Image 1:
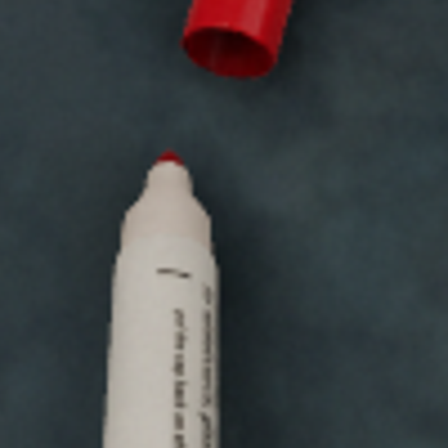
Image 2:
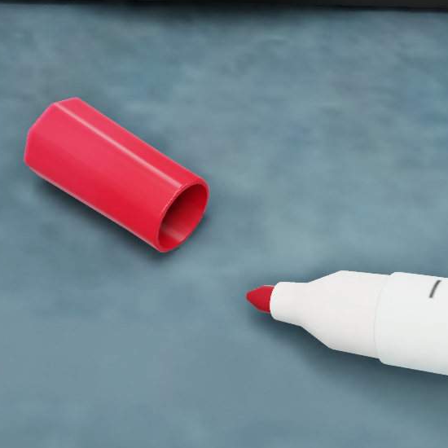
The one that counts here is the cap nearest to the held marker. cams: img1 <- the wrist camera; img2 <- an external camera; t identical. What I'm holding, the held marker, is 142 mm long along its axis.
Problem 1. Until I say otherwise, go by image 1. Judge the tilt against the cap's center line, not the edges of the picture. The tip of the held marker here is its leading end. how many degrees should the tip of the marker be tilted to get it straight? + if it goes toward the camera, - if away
+23°
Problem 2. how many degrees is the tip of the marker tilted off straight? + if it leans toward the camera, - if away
-23°
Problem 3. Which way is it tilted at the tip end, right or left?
left
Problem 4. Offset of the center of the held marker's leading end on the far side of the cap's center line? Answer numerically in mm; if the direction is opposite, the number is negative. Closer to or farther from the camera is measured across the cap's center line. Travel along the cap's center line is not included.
2.9
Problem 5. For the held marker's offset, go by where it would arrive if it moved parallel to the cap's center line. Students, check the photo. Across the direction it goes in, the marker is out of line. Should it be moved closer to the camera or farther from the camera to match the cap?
Closer
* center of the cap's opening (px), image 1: [228, 53]
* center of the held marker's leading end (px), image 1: [169, 153]
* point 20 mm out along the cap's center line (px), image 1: [200, 159]
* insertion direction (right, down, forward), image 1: [0.23, -0.95, 0.23]
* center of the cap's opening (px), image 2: [183, 216]
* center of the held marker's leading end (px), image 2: [248, 296]
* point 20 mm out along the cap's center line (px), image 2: [272, 272]
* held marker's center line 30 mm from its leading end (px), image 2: [414, 321]
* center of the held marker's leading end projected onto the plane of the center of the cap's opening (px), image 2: [164, 241]
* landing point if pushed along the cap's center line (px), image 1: [196, 54]
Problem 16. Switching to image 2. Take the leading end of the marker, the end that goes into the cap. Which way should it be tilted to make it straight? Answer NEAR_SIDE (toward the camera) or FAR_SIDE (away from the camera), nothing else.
NEAR_SIDE
